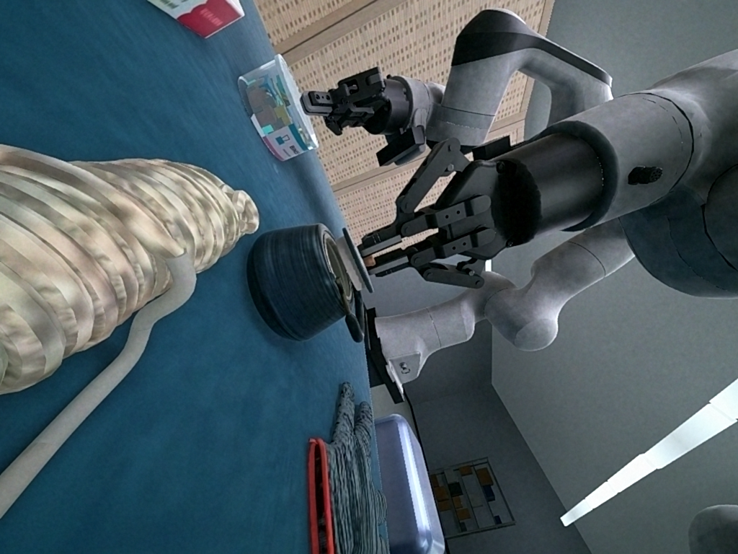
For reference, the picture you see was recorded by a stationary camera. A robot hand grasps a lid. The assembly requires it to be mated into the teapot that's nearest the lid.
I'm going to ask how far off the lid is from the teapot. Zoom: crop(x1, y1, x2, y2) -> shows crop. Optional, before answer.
crop(280, 200, 410, 330)
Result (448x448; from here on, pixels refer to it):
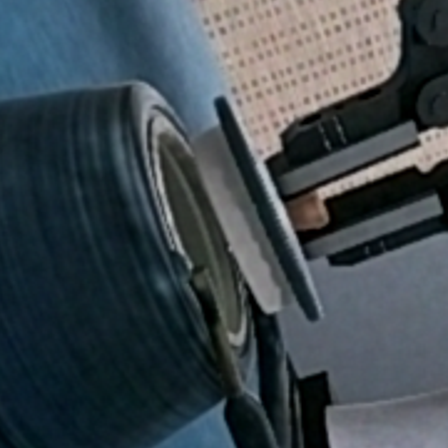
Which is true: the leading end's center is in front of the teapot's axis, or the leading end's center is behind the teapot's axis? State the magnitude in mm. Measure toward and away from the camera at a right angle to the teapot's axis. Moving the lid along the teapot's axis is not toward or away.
Hard to tell from this view: somewhere between 0.0 mm and 13.0 mm behind. A closer look or another angle would help.
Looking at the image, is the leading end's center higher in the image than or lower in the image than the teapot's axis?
lower
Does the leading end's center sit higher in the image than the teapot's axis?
no
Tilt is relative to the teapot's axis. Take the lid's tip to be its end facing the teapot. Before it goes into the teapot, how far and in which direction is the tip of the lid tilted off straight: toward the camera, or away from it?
6° toward the camera
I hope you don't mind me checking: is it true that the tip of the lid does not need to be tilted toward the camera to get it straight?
Yes
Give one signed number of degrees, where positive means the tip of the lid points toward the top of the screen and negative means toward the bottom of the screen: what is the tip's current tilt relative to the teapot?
-4
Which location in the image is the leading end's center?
(229, 226)
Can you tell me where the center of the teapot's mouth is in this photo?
(203, 231)
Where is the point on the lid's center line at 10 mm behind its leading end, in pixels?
(265, 211)
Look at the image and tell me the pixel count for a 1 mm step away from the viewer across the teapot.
0.8
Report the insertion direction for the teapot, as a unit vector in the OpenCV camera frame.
[-0.94, 0.32, 0.09]
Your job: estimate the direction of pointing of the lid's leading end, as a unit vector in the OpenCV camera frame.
[-0.92, 0.40, 0.00]
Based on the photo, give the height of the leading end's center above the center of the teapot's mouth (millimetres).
5.7
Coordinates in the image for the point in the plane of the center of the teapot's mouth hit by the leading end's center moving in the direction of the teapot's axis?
(208, 234)
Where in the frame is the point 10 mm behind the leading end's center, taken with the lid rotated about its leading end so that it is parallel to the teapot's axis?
(266, 214)
